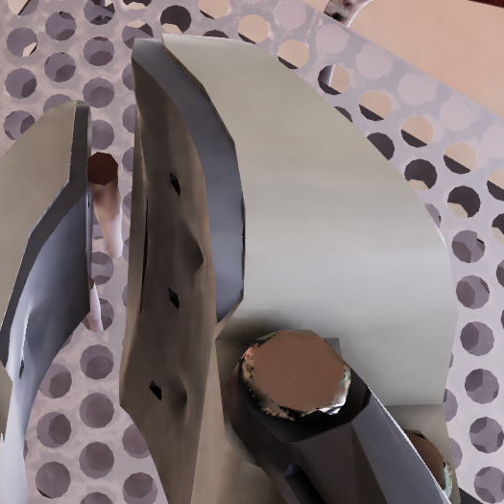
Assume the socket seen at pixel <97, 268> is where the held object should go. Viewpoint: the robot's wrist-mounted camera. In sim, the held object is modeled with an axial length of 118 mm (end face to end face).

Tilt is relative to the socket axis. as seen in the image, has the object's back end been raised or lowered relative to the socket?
it's been lowered.
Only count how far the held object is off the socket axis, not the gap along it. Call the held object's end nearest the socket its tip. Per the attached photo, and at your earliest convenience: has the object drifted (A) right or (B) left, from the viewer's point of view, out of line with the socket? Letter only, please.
A
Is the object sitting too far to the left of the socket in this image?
No
